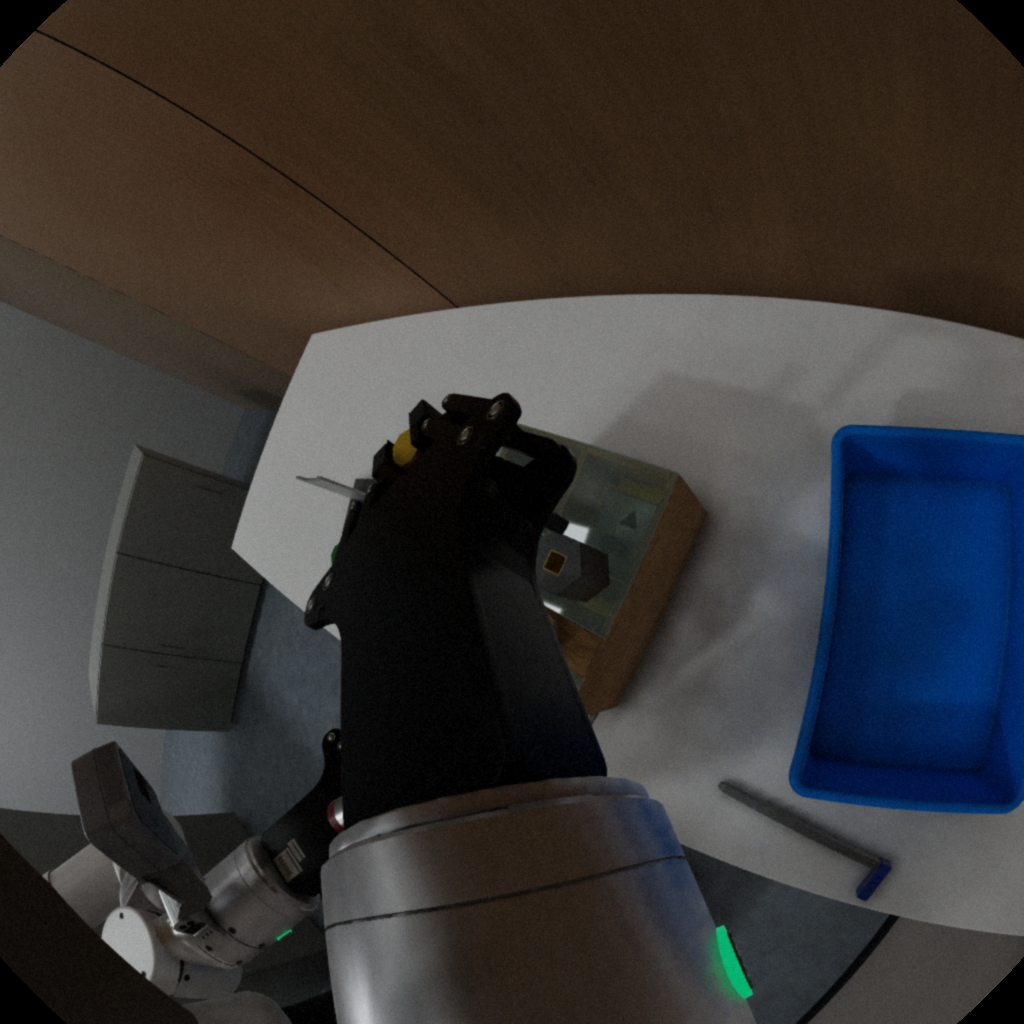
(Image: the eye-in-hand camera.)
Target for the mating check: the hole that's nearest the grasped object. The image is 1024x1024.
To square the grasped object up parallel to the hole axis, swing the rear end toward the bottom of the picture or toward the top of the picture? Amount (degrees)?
1° down
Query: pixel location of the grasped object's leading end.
(562, 526)
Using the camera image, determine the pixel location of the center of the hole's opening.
(554, 562)
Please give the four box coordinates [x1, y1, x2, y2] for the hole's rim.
[543, 550, 566, 574]
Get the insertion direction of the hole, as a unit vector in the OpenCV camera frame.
[0.56, 0.25, 0.79]
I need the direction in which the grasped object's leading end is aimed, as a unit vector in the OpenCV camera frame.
[0.55, 0.26, 0.79]
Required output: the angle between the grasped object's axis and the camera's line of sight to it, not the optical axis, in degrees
32
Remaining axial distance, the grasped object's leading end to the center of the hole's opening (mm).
9 mm
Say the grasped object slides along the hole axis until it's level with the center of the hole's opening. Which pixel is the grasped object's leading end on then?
(568, 529)
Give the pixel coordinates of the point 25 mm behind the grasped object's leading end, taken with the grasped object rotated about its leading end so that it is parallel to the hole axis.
(539, 515)
